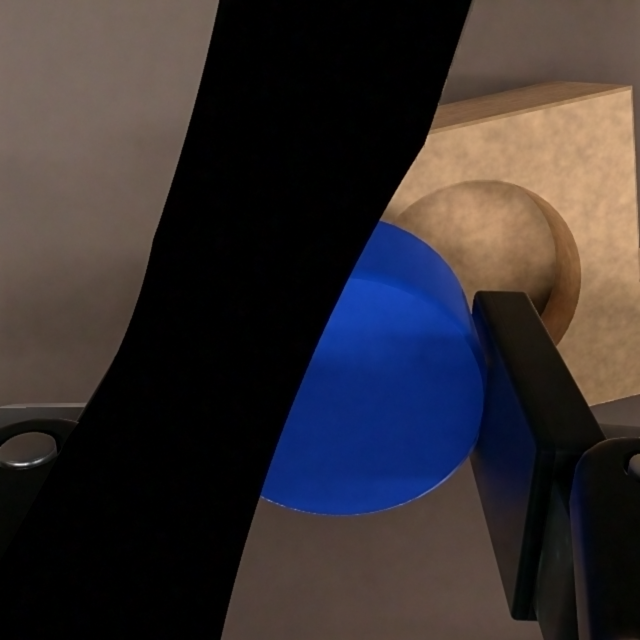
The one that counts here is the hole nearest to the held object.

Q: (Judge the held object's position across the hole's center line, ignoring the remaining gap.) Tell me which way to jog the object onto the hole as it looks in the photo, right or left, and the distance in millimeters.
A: Right, 26 millimeters
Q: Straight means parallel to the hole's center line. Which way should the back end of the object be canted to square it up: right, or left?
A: It should be canted right.
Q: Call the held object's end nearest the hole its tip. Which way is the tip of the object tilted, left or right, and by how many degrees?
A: Right, 9 degrees
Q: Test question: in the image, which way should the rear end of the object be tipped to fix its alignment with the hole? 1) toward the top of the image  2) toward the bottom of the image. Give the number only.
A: 1
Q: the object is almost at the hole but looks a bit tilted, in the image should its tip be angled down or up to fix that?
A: its tip should be angled down.
